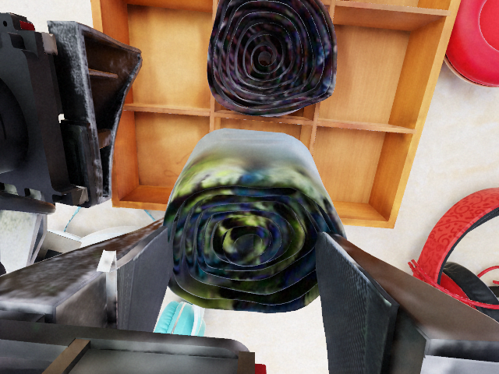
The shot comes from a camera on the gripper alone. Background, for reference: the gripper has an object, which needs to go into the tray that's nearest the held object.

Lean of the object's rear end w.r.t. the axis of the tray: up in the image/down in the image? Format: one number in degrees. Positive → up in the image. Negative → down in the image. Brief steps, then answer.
Leading end at (251, 187)
50 mm back along its center line: (248, 239)
If it were straight, that would be at (252, 222)
The difference has a component of 18.5 px down in the image
At about 1.82 px/mm, that's 18.5 / 1.82 = 10.2 mm
Its rear end leans asin(10.2 / 50) = 12° that way, so its leading end points up in the image
Answer: -12

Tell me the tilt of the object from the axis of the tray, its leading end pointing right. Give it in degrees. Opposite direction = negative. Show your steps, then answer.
Leading end at (251, 187)
50 mm back along its center line: (248, 239)
If it were straight, that would be at (252, 222)
The difference has a component of 3.3 px left
At about 2.05 px/mm, that's 3.3 / 2.05 = 1.6 mm
Its rear end leans asin(1.6 / 50) = 2° that way, so its leading end points right
Answer: 2

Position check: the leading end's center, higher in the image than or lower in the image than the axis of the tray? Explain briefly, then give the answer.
Leading end at (251, 187), tray at (259, 168)
Gap along the axis ≈ 56.5 mm
Pushed straight in, it lands at (251, 166)
Its miss has a component of 2.6 px up in the image
Scale that way ≈ 1.12 px/mm
Offset = 2.6 / 1.12 = 2.3 mm
Answer: higher

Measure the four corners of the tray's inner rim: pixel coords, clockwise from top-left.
(214, 116), (313, 124), (299, 215), (211, 208)

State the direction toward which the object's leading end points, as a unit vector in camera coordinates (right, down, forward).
[0.04, -0.51, 0.86]

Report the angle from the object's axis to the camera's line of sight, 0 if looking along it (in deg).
31 degrees
